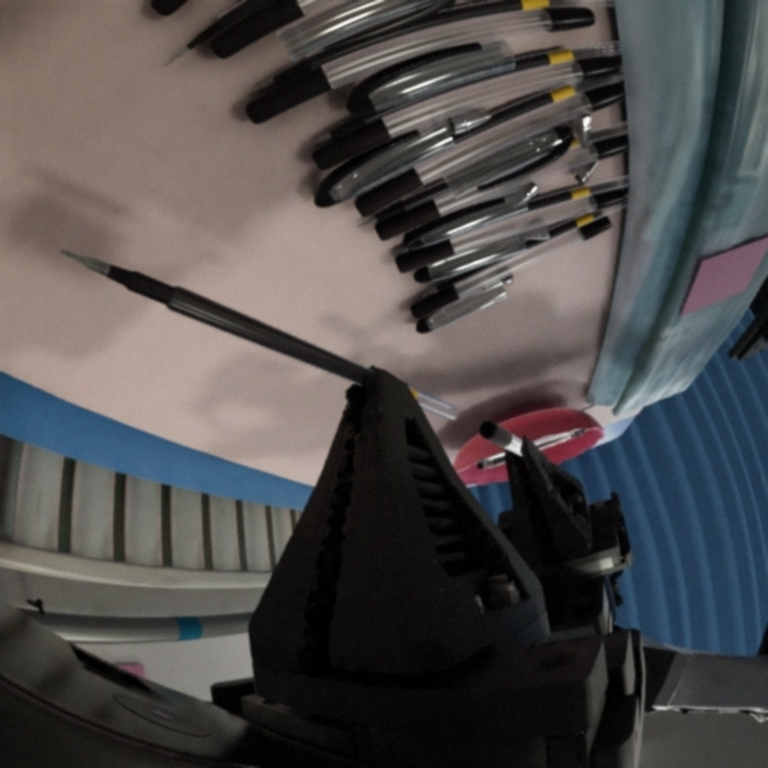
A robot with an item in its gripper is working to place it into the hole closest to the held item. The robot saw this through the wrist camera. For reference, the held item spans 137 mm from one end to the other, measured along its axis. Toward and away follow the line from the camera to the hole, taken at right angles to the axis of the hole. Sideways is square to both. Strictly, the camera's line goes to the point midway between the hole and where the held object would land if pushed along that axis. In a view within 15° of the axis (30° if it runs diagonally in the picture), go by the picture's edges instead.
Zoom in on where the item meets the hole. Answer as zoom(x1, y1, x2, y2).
zoom(410, 360, 530, 480)
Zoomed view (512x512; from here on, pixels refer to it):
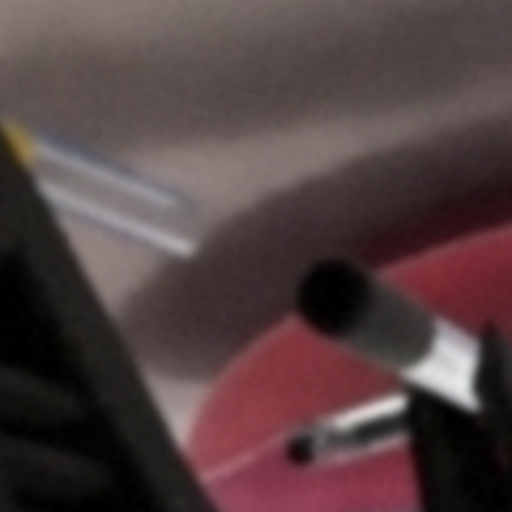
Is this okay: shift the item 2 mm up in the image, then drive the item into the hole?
No. Swing the item's tail end 4 degrees up in the image and 3 degrees away from the camera, pivoting on its leading end. Then make that move, and push it straight in.
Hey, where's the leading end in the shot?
[182, 226]
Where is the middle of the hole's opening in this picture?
[329, 294]
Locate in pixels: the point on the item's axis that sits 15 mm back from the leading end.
[105, 194]
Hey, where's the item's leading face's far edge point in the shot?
[160, 213]
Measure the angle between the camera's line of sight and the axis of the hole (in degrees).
25 degrees
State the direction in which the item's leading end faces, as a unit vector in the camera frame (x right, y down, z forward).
[0.59, 0.25, 0.77]
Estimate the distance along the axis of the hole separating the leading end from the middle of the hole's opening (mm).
36 mm
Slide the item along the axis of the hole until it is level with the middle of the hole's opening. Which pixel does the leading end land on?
[321, 309]
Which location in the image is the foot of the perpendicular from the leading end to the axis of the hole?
[191, 208]
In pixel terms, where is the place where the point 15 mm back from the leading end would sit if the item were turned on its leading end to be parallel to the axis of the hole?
[105, 180]
